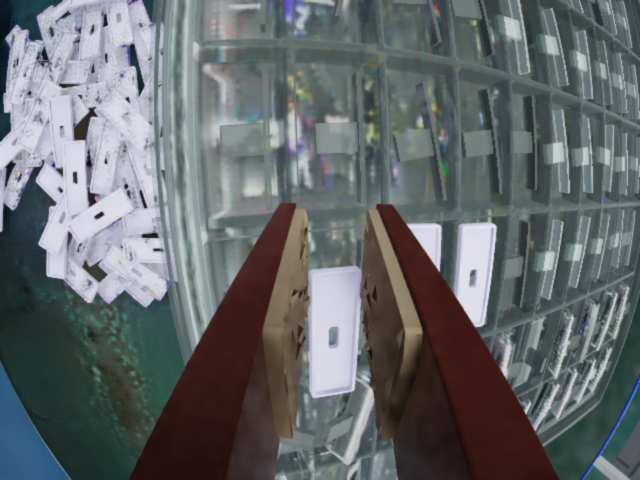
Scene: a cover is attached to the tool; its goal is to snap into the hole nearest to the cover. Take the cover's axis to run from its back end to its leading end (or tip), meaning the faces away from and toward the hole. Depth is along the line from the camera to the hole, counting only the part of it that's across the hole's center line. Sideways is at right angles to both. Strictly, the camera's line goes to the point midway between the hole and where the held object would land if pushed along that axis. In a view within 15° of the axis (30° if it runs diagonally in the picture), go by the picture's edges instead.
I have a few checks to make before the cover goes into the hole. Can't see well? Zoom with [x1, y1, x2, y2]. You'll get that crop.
[220, 130, 560, 470]
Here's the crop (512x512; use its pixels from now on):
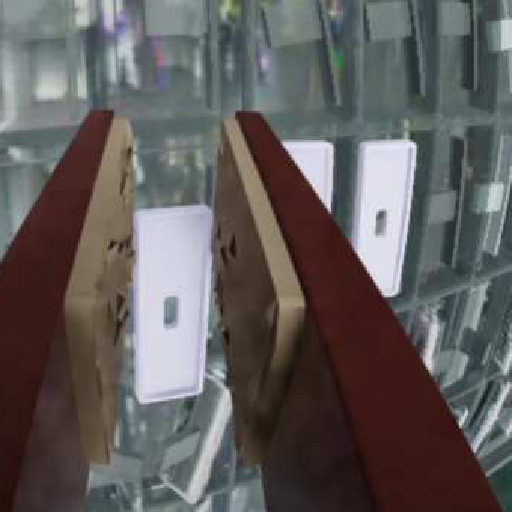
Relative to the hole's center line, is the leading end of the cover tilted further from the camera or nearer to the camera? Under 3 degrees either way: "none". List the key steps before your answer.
Leading end at (168,307)
10 mm back along its center line: (187,341)
If it were straight, that would be at (188,339)
The difference has a component of 1.1 px further from the camera
At about 5.19 px/mm, that's 1.1 / 5.19 = 0.2 mm
Its back end leans asin(0.2 / 10) = 1° that way, so its leading end points nearer to the camera
Answer: none
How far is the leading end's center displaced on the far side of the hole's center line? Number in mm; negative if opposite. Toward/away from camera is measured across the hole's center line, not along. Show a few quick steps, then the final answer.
Leading end at (168,307), hole at (187,266)
Gap along the axis ≈ 4.8 mm
Pushed straight in, it lands at (160,294)
Its miss has a component of 8.2 px further from the camera
Scale that way ≈ 4.87 px/mm
Offset = 8.2 / 4.87 = 1.7 mm
Answer: +1.7
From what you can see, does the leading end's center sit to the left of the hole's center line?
yes
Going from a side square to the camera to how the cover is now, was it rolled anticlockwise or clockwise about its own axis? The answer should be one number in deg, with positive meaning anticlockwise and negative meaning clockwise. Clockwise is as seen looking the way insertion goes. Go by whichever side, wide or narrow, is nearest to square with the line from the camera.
-25
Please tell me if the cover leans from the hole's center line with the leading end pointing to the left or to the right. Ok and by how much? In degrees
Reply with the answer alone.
right, 1 degree
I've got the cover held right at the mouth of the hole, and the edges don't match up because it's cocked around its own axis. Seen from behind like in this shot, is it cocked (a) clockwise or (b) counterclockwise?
a
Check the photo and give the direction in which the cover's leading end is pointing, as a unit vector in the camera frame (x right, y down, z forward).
[-0.25, -0.26, 0.93]
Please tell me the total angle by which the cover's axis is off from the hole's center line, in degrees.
2 degrees
